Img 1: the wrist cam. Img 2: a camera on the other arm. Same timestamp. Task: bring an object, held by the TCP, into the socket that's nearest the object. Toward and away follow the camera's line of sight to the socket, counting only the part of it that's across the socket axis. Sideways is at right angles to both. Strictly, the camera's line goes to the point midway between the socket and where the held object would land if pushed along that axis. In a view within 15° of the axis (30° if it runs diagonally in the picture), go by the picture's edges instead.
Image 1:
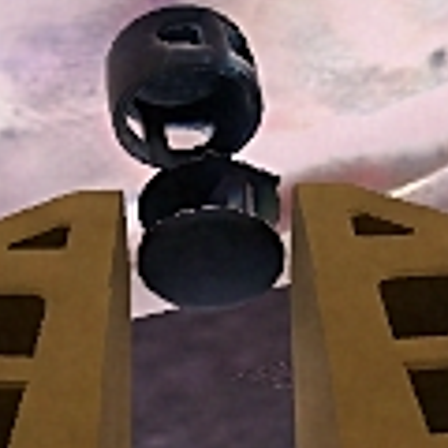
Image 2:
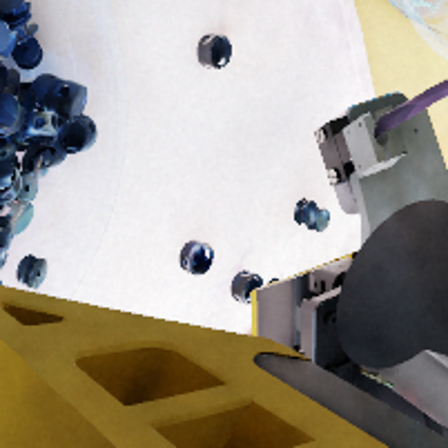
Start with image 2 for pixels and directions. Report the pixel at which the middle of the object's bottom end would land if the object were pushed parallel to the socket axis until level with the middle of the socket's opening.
(252, 283)

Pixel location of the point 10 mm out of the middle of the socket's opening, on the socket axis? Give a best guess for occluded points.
(265, 294)

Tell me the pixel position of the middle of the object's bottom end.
(272, 290)

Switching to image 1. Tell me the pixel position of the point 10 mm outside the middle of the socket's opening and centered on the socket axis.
(204, 188)

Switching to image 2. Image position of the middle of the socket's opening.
(253, 289)

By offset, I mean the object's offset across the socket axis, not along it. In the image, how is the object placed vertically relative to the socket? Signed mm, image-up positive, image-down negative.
+2.7 mm

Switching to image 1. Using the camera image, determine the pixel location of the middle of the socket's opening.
(189, 120)

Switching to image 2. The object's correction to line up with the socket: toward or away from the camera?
Away

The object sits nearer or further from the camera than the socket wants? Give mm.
Nearer, 1.9 mm.

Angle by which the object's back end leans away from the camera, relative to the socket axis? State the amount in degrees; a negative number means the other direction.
-6.6

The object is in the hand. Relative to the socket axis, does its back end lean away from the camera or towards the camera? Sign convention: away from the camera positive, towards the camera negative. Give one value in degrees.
-6.6

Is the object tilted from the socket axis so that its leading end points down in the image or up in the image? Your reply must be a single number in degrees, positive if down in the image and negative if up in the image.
-3.7

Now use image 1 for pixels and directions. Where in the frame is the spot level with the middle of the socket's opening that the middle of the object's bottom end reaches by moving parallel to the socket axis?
(185, 97)

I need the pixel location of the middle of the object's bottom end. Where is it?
(209, 205)

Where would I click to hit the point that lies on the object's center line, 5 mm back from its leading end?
(210, 246)

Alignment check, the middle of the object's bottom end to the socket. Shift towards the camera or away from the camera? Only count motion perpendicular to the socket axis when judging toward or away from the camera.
Away

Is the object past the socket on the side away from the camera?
No
